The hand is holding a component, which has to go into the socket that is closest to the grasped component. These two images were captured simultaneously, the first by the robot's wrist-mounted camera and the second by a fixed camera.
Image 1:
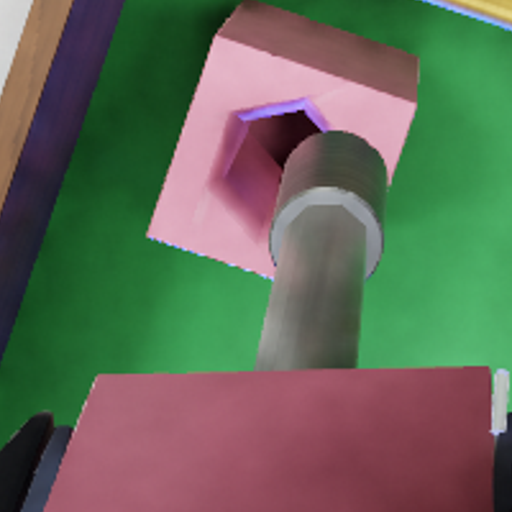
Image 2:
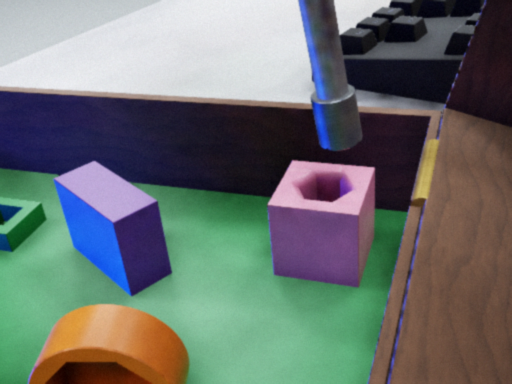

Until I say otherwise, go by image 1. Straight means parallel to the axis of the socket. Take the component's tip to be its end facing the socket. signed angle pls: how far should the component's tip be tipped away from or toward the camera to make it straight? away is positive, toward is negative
+8°
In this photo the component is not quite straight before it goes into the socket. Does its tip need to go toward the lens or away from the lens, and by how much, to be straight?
Away from the lens, 8°
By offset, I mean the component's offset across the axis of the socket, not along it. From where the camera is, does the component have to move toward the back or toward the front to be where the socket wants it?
back
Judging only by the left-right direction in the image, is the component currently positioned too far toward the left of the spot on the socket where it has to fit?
No
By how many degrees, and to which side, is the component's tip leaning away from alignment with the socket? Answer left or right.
2 degrees, left
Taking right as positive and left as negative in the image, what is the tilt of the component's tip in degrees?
-2°
